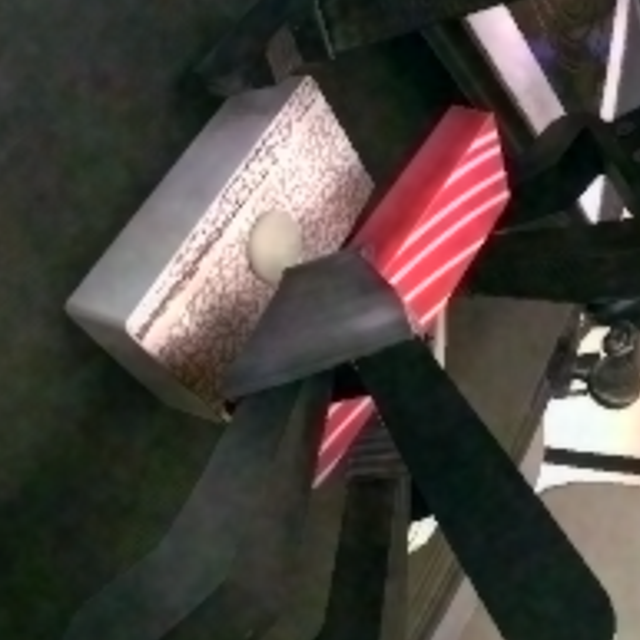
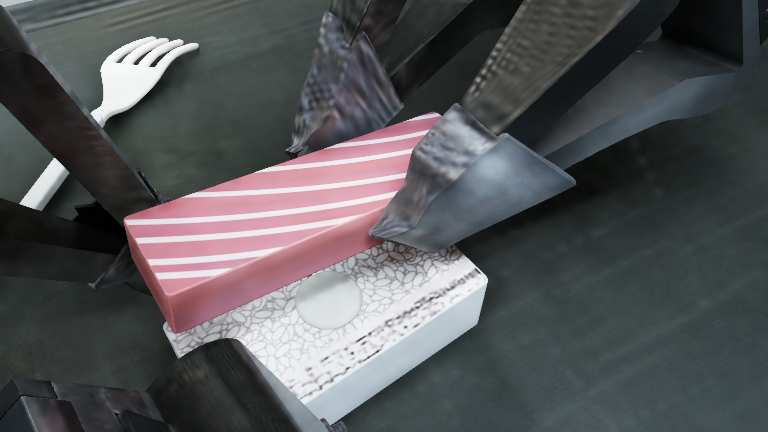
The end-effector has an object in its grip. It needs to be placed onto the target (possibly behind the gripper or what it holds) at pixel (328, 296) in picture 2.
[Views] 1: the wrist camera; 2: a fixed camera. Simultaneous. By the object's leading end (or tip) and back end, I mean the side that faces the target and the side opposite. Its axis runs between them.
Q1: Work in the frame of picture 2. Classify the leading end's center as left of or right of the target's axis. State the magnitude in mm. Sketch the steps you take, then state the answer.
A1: Leading end at (325, 222), target at (328, 296)
Gap along the axis ≈ 22.0 mm
Pushed straight on, it lands at (330, 280)
Its miss has a component of 3.6 px right
Scale that way ≈ 4.24 px/mm
Offset = 3.6 / 4.24 = 0.8 mm
So: Right, 0.8 mm
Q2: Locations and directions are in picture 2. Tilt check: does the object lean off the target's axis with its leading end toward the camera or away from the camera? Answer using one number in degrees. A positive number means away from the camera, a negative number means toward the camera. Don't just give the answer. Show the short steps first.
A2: If it were straight, the object would be seen about 39° from end-on
It's seen about 51° from end-on
Its back end leans 51 - 39 = 12° away from the camera, so its leading end points toward the camera
So: -12
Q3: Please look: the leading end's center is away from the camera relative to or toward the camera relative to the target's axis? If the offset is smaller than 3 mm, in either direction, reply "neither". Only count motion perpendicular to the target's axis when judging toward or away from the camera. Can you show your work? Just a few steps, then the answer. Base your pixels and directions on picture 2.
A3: Picture 2: leading end at (325, 222), target at (328, 296)
Picture 1: leading end at (370, 279), target at (279, 247)
Let g be the gap along the axis, d the offset away from picture 2's camera, and s the offset to the right in picture 2
s ≈ 0.9 mm
In picture 2 it looks 15.5 mm out along the axis: 0.54 g + 0.84 d = 15.5
In picture 1 it looks 4.3 mm across the axis (down is positive): 0.91 d + 0.42 s = 4.3
Solving: g = 22.0 mm, d = 4.3 mm
So: Away
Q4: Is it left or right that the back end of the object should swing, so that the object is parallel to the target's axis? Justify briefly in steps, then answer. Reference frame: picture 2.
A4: Leading end at (325, 222)
10 mm back along its center line: (323, 184)
If it were straight, that would be at (322, 191)
The difference has a component of 1.8 px right
At about 4.96 px/mm, that's 1.8 / 4.96 = 0.4 mm
Its back end leans asin(0.4 / 10) = 2° that way, so its leading end points left
So: Left
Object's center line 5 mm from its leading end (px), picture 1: (392, 287)
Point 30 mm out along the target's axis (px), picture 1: (405, 259)
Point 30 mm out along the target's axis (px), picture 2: (320, 215)
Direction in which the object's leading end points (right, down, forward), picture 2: [-0.02, 0.78, 0.62]
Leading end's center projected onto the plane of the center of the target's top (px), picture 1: (281, 268)
